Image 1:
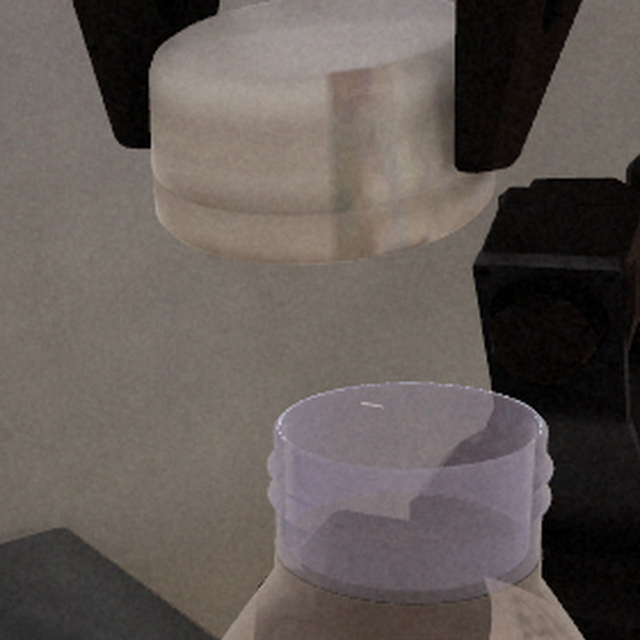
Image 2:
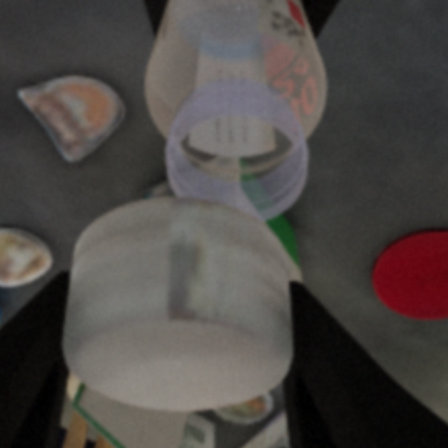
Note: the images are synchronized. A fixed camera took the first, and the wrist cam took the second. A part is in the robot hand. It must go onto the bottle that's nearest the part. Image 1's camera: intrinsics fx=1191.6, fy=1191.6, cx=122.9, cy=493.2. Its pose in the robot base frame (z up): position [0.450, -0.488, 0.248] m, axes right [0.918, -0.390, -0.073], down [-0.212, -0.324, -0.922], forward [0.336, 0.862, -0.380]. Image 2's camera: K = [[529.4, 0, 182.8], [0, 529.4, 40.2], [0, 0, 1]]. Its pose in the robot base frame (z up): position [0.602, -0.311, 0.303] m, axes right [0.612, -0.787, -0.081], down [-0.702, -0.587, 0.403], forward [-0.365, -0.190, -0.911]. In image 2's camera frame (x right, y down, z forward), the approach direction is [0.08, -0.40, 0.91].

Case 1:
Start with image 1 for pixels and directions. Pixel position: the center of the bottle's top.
(407, 421)

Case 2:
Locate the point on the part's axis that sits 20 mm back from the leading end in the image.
(315, 35)

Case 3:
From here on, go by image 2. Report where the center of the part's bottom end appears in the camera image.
(180, 259)

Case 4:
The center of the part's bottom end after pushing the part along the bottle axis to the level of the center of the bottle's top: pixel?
(190, 170)

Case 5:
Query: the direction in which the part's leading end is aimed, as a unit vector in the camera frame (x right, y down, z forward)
[0.02, -0.59, 0.81]

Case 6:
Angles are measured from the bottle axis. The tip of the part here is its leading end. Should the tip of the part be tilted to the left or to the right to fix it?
The tip should be tilted to the right.

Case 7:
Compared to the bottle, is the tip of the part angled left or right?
Left.

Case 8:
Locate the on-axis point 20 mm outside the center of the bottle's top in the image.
(237, 231)

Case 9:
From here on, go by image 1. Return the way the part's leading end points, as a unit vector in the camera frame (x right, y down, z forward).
[0.13, 0.82, 0.56]

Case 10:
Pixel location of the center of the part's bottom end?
(321, 198)

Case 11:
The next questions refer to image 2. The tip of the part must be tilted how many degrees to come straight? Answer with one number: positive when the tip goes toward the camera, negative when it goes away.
-12°

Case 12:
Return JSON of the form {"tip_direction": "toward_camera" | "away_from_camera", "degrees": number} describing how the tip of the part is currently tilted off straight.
{"tip_direction": "toward_camera", "degrees": 12}

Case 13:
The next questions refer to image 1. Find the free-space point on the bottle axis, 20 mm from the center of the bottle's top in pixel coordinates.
(409, 269)

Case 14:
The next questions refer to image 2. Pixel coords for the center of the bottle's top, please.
(236, 172)

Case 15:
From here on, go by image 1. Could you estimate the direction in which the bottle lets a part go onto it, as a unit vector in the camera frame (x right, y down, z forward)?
[0.07, 0.92, 0.38]

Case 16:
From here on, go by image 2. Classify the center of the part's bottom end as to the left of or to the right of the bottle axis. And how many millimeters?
Left, 12 mm

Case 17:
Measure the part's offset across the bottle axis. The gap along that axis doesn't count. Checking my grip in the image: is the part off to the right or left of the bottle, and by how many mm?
Left, 12 mm

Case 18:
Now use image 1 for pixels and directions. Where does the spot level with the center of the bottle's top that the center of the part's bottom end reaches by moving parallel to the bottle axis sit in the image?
(323, 413)

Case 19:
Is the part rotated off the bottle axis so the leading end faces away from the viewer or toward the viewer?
Away
